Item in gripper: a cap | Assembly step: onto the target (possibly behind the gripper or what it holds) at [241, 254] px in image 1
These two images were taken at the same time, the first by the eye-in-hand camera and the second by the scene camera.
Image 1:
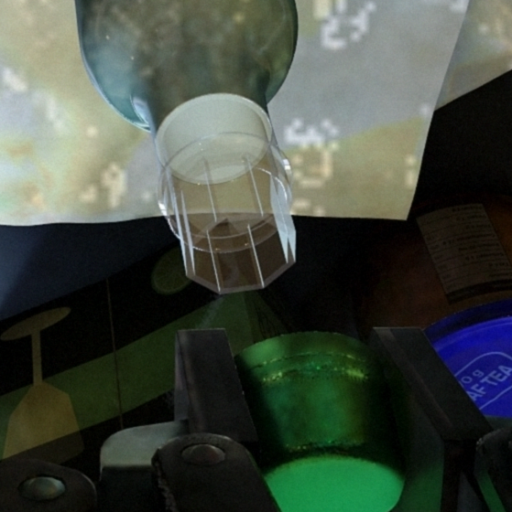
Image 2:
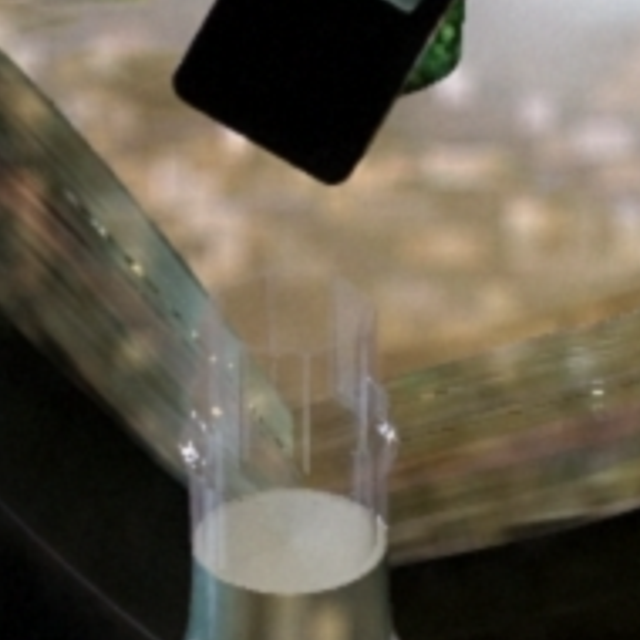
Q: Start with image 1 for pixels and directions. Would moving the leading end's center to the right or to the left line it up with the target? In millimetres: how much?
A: 4.0 mm left
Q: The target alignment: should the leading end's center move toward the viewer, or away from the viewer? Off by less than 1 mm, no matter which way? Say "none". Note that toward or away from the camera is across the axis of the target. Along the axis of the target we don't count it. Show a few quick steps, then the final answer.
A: Image 1: leading end at [297, 380], target at [241, 254]
Image 2: leading end at [347, 58], target at [289, 311]
Let g be the gap along the axis, d the offset away from image 1's camera, and s the offset to the right in image 1
s ≈ 4.0 mm
In image 1 it looks 20.3 mm out along the axis: 0.73 g + 0.69 d - 0.01 s = 20.3
In image 2 it looks 6.6 mm across the axis (right is positive): -1.0 d - 0.03 s = 6.6
Solving: g = 34.2 mm, d = -6.7 mm
=> Away
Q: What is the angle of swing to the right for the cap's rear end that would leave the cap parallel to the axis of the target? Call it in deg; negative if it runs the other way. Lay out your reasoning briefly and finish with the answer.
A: Leading end at [297, 380]
10 mm back along its center line: [308, 438]
If it were straight, that would be at [311, 436]
The difference has a component of 3.2 px to the left
At about 7.04 px/mm, that's 3.2 / 7.04 = 0.5 mm
Its rear end leans asin(0.5 / 10) = 3° that way, so its leading end points to the right
=> 3
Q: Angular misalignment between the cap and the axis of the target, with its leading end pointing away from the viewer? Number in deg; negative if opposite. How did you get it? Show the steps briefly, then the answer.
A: Leading end at [297, 380]
10 mm back along its center line: [308, 438]
If it were straight, that would be at [311, 436]
The difference has a component of 2.0 px away from the viewer
At about 3.94 px/mm, that's 2.0 / 3.94 = 0.5 mm
Its rear end leans asin(0.5 / 10) = 3° that way, so its leading end points toward the viewer
=> -3
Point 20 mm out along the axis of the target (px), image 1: [261, 341]
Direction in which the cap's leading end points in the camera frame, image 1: [-0.06, -0.74, 0.67]
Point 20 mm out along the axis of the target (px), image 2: [287, 157]
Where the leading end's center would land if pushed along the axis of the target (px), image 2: [347, 329]
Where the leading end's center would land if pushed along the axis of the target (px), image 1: [257, 222]
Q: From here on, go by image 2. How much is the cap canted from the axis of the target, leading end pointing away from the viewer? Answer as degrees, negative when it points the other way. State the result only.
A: -3
